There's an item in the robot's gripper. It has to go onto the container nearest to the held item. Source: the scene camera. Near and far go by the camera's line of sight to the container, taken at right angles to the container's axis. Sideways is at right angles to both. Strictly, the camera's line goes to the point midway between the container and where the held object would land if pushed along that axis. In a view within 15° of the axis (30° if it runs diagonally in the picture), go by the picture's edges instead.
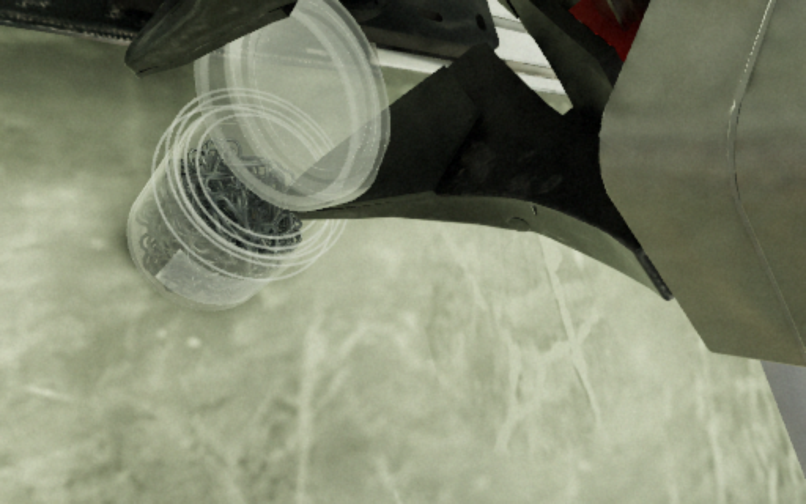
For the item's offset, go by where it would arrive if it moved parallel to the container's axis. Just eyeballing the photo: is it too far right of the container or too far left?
It's too far left.
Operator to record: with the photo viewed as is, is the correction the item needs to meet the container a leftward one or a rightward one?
Rightward
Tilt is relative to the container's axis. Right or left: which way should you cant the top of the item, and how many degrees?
Left, 21 degrees
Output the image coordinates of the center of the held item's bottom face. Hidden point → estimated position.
(286, 101)
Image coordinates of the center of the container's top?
(265, 173)
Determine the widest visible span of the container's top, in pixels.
167
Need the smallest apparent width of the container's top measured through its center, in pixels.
129
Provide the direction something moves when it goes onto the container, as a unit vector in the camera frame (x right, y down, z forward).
[-0.55, 0.37, 0.75]
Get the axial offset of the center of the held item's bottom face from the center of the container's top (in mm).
30.8
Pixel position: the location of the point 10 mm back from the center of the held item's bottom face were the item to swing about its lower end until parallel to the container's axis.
(303, 81)
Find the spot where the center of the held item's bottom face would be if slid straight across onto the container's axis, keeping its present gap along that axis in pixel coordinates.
(312, 121)
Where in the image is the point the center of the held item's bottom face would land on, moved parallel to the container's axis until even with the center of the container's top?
(241, 156)
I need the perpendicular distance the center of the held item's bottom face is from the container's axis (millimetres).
8.6
